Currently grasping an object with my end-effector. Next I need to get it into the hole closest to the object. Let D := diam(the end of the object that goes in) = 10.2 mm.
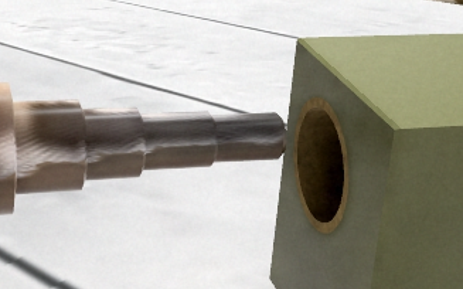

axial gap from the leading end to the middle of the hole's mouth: 4.6 mm
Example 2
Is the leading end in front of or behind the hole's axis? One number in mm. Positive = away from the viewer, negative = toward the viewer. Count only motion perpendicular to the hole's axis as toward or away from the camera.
0.4
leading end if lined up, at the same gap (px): (284, 166)
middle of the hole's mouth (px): (319, 164)
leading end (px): (281, 135)
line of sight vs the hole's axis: 66.8°
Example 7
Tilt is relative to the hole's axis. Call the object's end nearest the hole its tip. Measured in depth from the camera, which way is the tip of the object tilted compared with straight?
Toward the camera
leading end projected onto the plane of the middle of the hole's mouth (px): (315, 133)
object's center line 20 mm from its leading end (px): (118, 143)
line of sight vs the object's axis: 72.3°
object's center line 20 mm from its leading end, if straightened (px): (120, 144)
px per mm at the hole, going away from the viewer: 3.3
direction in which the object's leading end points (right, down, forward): [0.98, -0.03, 0.21]
